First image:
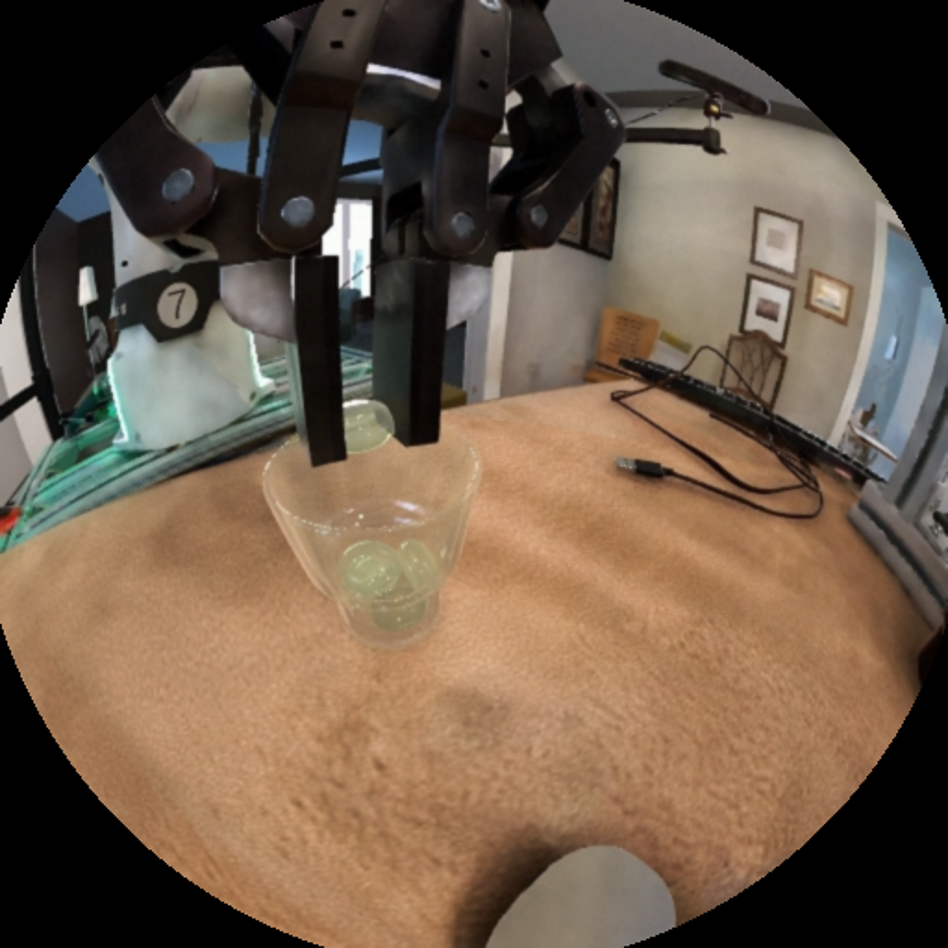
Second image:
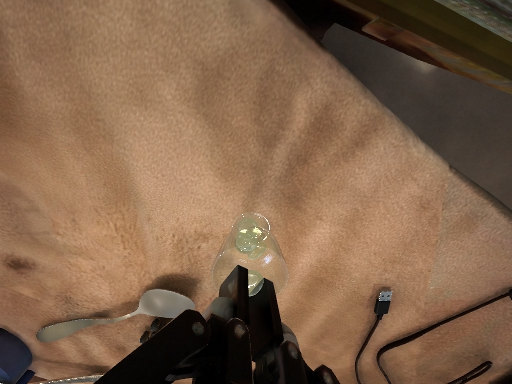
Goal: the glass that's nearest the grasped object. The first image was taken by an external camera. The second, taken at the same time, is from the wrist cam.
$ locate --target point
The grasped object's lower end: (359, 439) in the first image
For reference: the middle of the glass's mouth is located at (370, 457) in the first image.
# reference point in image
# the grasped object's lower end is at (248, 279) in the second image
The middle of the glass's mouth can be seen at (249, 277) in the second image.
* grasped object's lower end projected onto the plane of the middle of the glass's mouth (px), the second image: (249, 274)

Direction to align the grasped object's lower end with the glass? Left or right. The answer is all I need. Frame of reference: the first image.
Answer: right

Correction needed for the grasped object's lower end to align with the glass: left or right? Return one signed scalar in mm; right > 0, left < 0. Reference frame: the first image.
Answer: 2
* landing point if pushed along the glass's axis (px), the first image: (361, 455)
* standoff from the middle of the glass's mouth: 4 mm
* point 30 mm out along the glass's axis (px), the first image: (363, 325)

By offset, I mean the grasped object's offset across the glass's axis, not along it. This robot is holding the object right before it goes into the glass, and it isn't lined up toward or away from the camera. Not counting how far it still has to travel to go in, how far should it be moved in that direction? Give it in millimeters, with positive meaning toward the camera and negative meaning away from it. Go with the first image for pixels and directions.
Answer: +1 mm

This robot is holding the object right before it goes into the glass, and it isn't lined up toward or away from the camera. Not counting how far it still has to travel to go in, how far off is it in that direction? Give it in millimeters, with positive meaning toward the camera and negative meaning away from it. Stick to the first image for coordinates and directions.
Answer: -1 mm
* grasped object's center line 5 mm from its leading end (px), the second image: (248, 285)
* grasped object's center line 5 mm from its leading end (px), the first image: (357, 419)
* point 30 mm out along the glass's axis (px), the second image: (248, 320)
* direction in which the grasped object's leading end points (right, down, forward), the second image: [-0.03, -0.33, 0.94]
